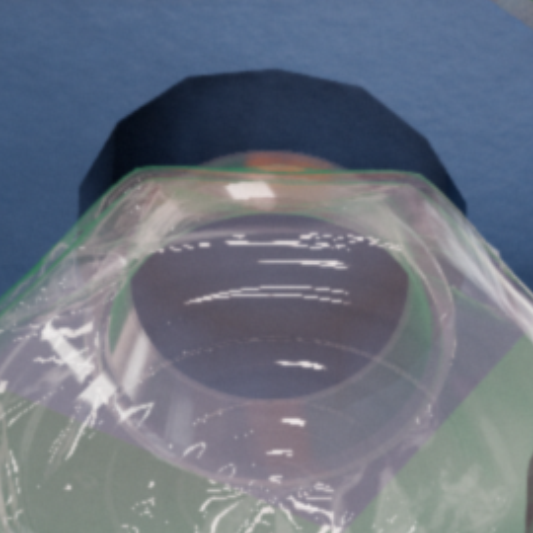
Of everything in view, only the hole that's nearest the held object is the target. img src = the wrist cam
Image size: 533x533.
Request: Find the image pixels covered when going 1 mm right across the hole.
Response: 6.7
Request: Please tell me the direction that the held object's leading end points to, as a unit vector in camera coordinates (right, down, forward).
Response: [-0.05, -0.57, 0.82]
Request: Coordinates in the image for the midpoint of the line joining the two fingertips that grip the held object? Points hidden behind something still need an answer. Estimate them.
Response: [285, 402]
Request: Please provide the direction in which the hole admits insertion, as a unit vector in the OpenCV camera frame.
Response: [0.01, -0.57, 0.82]
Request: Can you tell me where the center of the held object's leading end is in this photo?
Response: [270, 290]
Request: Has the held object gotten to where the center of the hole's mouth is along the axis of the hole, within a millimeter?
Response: no
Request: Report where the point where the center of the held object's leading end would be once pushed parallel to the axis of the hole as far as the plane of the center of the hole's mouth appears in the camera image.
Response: [273, 265]
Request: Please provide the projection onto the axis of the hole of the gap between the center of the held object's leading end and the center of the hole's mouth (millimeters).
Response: 7 mm
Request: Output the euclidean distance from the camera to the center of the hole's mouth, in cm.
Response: 12.5 cm
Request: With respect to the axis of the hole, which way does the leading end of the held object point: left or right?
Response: left
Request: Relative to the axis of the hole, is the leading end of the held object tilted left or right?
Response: left
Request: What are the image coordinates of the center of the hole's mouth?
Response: [271, 266]
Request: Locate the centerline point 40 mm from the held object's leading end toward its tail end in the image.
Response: [274, 486]
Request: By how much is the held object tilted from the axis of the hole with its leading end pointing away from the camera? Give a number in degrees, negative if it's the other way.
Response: 1
